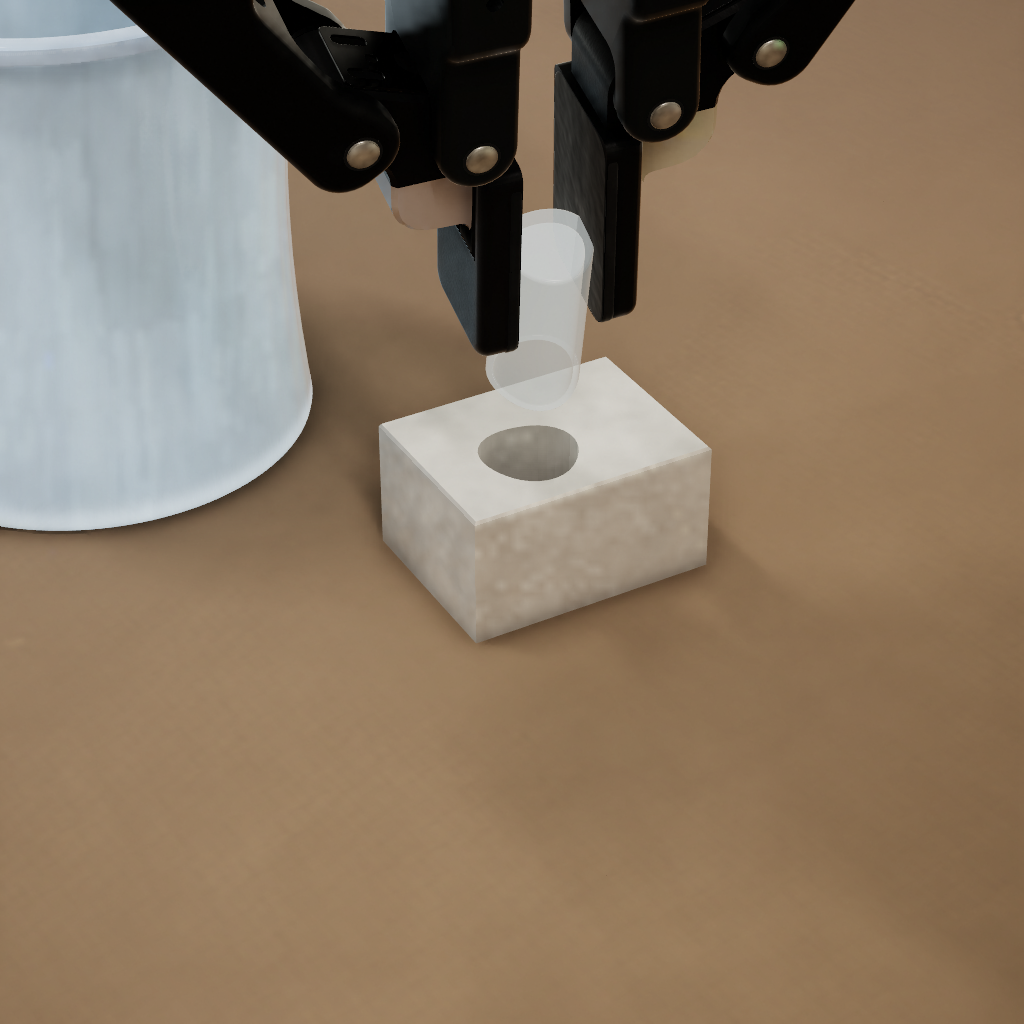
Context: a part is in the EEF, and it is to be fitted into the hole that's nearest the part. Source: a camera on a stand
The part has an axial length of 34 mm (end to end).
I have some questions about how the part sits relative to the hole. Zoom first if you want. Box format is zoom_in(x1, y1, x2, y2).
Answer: zoom_in(330, 40, 770, 480)
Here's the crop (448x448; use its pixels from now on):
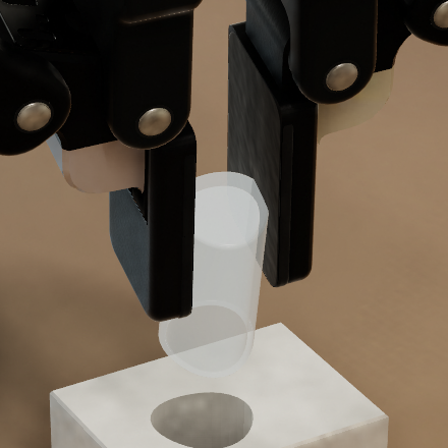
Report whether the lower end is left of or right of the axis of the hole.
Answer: Right
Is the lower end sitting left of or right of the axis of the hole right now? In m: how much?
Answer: 0.0007 m right
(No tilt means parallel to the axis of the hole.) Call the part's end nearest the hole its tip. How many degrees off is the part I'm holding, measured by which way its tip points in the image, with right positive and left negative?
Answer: -3.6°
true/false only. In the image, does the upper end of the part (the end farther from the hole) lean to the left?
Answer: false
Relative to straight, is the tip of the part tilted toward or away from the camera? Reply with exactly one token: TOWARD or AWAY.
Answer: AWAY
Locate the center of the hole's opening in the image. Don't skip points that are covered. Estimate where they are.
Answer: [203, 419]
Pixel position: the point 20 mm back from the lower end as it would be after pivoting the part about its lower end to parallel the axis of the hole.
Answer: [208, 230]
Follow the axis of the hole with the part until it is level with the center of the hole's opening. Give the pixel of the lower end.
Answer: [207, 420]
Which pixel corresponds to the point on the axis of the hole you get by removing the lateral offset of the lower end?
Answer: [203, 337]
